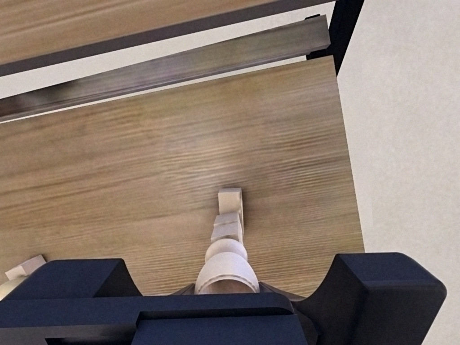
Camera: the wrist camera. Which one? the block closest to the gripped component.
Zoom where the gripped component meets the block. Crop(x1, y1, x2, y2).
crop(170, 210, 270, 310)
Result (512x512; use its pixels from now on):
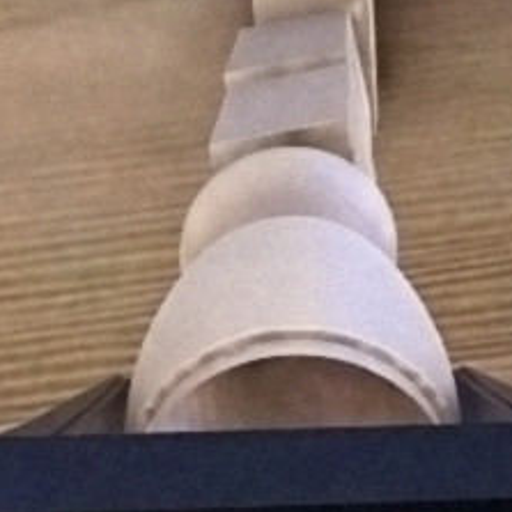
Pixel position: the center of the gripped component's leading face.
(289, 247)
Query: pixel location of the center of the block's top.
(292, 202)
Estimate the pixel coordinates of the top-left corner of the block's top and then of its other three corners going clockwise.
(204, 147), (346, 119), (379, 255), (239, 281)
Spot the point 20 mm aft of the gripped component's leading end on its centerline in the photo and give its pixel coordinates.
(290, 313)
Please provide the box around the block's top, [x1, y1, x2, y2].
[204, 119, 379, 281]
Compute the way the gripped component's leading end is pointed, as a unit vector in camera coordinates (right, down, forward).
[-0.03, -0.12, 0.99]
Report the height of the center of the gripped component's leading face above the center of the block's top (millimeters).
11.5
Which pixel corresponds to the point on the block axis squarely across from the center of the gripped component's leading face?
(288, 234)
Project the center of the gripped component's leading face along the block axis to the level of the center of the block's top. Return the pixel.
(292, 214)
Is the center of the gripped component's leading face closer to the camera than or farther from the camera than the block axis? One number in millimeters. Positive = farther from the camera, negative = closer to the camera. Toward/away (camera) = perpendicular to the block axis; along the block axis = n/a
2.6
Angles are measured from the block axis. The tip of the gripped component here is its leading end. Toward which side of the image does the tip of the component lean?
Left
